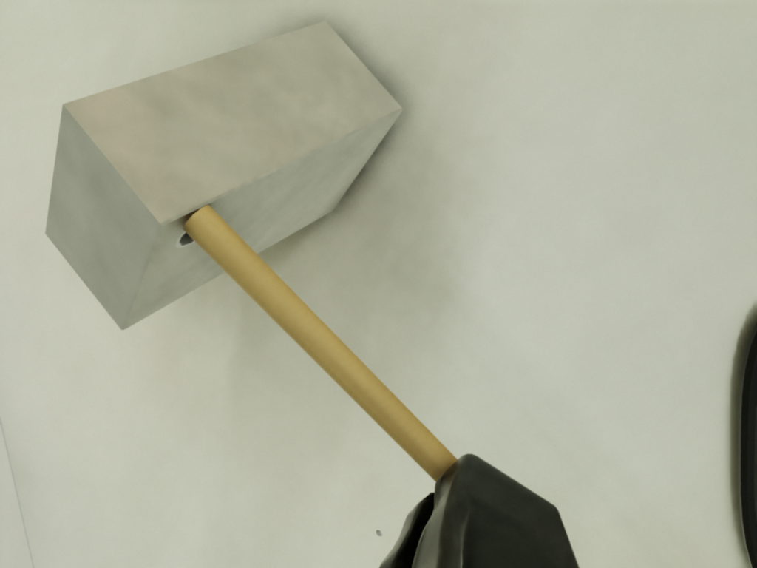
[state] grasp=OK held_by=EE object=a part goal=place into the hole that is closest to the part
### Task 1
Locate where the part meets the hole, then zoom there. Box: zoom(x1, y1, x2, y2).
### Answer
zoom(120, 130, 330, 340)
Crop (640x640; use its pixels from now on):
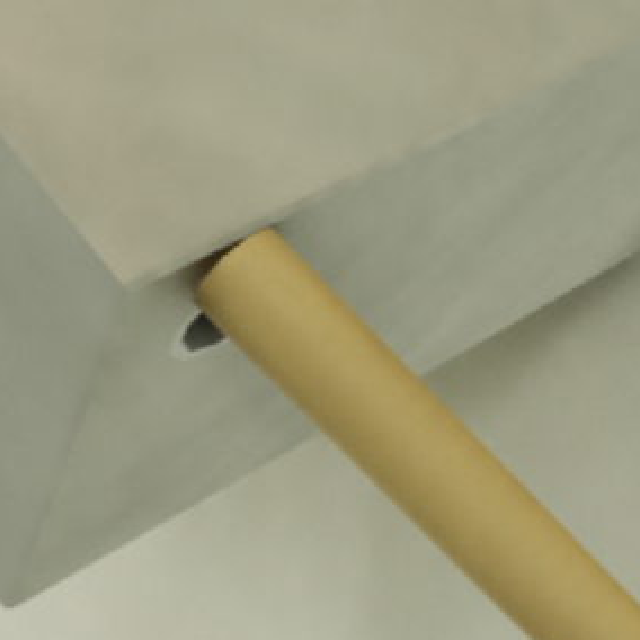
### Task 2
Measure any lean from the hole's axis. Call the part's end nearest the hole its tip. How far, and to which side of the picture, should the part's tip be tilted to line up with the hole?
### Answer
5° to the right
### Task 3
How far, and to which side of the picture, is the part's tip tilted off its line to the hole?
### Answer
5° to the left
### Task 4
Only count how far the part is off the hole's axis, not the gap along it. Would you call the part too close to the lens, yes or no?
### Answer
Yes
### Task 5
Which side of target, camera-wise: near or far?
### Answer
Near.
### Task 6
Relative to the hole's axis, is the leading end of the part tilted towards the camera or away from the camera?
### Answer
Towards
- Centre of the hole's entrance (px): (231, 311)
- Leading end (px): (234, 266)
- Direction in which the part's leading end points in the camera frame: [-0.70, -0.71, 0.01]
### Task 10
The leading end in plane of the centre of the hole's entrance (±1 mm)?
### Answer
Yes
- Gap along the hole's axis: 0.5 mm
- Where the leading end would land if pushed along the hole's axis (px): (229, 260)
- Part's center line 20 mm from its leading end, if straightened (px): (441, 518)
